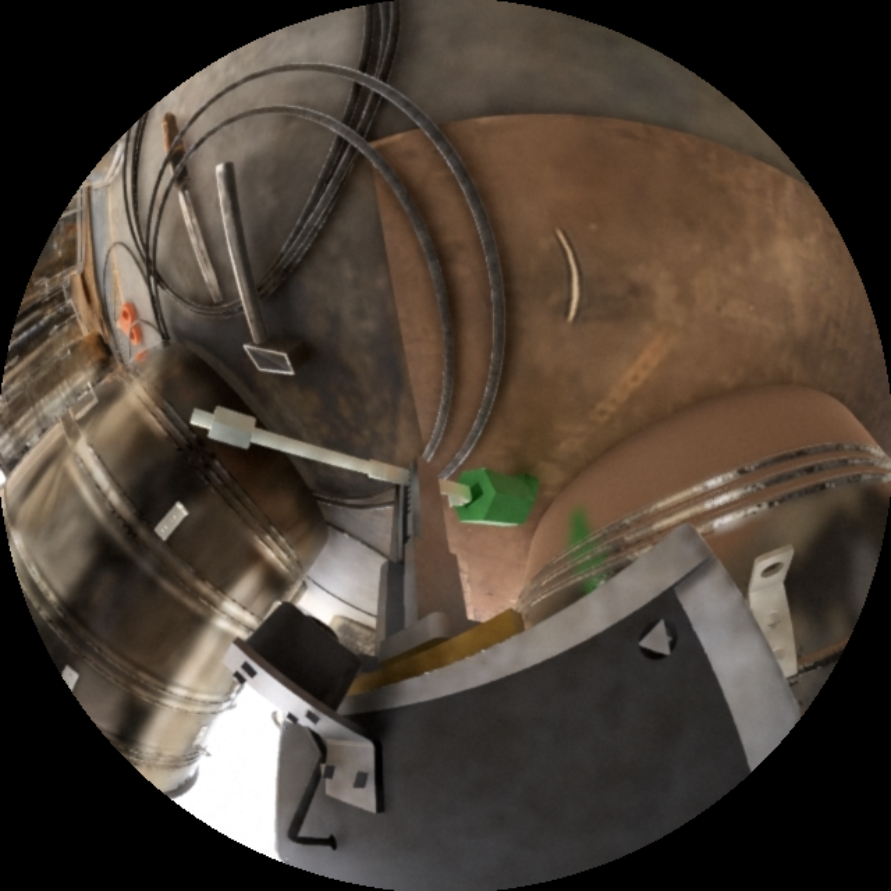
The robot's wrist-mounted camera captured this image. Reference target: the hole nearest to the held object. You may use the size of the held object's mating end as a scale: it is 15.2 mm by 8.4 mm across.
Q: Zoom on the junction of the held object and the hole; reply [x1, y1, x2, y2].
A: [380, 420, 520, 560]
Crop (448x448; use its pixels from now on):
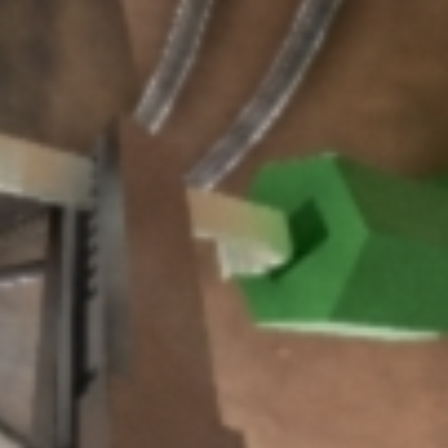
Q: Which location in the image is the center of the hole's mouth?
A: [292, 240]
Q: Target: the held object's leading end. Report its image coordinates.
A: [269, 248]
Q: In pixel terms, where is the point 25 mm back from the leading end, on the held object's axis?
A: [173, 227]
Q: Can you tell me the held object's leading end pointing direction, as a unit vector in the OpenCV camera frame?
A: [0.70, 0.26, 0.66]
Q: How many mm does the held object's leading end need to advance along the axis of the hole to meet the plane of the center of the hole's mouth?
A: 2 mm
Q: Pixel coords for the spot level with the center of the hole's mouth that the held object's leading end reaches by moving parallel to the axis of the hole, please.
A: [277, 250]
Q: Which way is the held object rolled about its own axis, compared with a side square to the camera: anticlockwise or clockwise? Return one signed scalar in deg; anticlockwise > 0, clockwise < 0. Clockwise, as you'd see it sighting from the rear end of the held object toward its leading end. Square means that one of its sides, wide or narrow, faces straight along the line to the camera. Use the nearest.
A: 31
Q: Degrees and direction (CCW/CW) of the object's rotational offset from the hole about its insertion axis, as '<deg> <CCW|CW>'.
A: 12 CW
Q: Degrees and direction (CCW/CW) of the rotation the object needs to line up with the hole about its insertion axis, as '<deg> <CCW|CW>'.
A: 12 CCW
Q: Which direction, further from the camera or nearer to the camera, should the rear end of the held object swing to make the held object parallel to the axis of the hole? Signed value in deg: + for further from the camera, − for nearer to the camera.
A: 0
